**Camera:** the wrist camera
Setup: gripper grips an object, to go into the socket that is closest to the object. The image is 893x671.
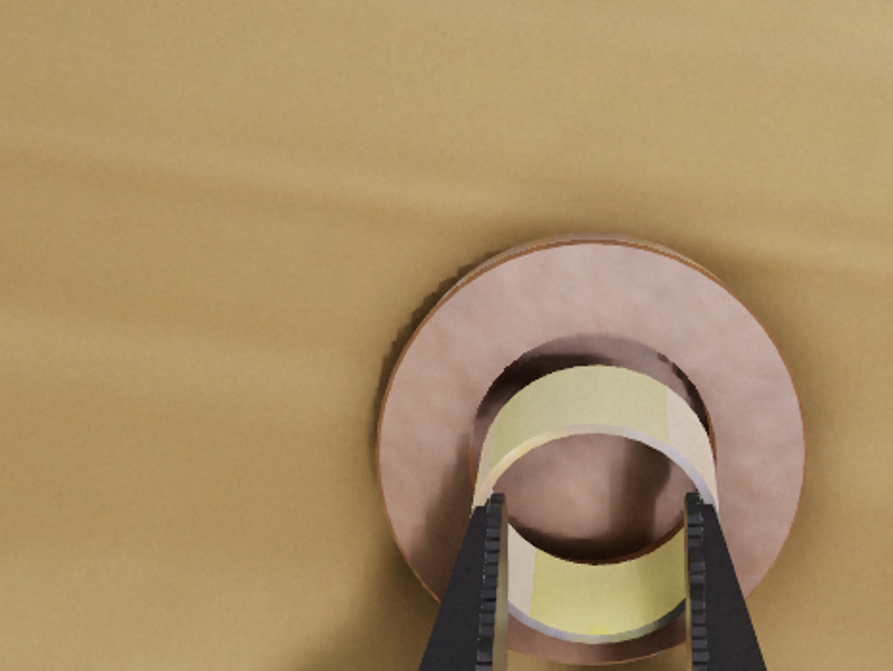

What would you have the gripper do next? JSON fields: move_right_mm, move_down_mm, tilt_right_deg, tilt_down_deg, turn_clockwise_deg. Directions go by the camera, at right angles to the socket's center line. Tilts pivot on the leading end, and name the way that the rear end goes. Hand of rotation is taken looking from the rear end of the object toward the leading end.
{"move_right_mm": -0.2, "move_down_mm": 0.5, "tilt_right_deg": 2, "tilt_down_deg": -17, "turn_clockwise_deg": 0}

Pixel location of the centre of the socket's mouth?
(592, 456)

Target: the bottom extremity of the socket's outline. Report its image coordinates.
(592, 578)

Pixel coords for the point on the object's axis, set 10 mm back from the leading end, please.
(595, 531)

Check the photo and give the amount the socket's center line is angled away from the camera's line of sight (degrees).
10.4

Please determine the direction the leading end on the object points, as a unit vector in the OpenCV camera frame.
[0.01, -0.39, 0.92]

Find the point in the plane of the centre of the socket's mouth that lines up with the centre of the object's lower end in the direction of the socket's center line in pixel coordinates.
(594, 451)

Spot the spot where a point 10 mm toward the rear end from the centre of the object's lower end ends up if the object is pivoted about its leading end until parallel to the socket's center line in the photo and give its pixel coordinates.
(599, 496)

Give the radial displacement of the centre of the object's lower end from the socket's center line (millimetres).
0.5
